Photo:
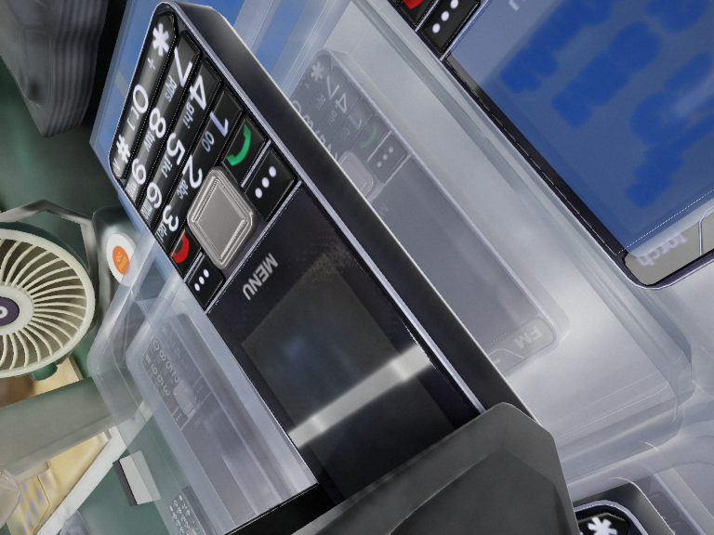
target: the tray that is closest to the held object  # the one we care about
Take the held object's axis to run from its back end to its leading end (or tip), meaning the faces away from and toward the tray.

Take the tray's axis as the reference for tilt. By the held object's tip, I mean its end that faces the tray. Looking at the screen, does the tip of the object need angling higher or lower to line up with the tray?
Lower

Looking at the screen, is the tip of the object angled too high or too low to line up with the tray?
Too high

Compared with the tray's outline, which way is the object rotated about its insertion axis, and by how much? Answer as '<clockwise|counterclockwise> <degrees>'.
clockwise 2.1

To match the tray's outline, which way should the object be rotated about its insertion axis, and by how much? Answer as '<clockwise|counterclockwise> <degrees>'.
counterclockwise 2.1

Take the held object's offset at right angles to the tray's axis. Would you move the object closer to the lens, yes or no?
No

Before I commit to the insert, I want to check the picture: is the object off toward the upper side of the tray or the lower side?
It's off toward the lower side in the picture.
